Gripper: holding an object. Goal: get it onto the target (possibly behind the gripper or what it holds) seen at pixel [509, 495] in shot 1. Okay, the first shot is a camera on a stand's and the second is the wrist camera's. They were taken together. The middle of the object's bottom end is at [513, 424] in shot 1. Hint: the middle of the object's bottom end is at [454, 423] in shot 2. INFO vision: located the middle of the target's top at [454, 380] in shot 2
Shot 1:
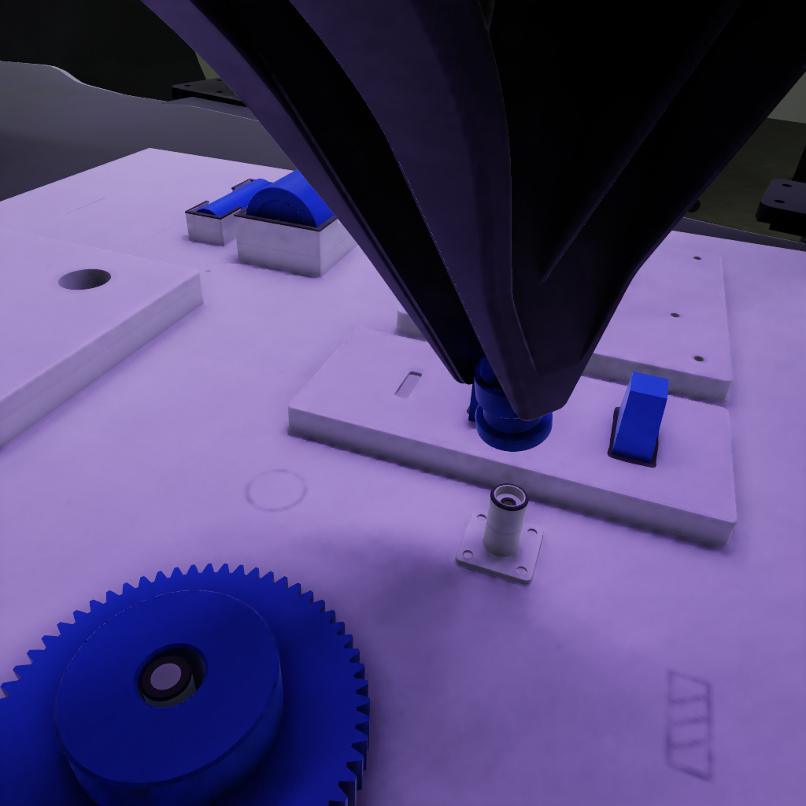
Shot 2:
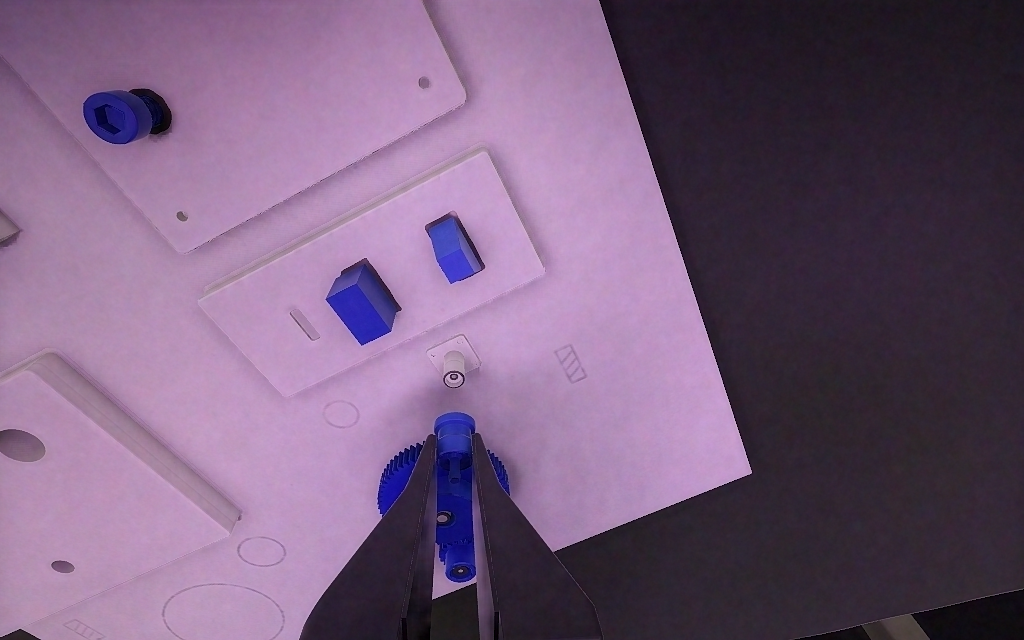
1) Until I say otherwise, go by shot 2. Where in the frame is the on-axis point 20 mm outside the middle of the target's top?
[453, 413]
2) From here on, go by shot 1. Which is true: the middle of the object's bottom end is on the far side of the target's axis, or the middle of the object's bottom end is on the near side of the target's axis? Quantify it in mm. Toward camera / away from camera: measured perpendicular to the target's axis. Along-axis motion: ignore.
near side, 3 mm
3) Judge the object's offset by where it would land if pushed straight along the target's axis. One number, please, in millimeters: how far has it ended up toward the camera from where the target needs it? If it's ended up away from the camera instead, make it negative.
+3 mm
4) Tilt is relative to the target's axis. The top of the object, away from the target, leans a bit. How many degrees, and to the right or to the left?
8.5° to the left
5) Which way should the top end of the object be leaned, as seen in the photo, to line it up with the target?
Right
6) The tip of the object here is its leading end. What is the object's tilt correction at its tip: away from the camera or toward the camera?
The tip needs 12.6° toward the camera.
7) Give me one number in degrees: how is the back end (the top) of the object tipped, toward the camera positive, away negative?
+12.6°
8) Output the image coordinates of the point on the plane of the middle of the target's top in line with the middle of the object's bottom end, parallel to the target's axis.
[499, 503]
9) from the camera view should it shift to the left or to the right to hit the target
to the right
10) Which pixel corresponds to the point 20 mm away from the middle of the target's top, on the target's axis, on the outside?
[523, 422]
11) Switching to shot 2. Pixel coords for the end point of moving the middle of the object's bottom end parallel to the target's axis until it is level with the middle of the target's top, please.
[454, 387]
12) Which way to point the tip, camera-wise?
Away from the camera.
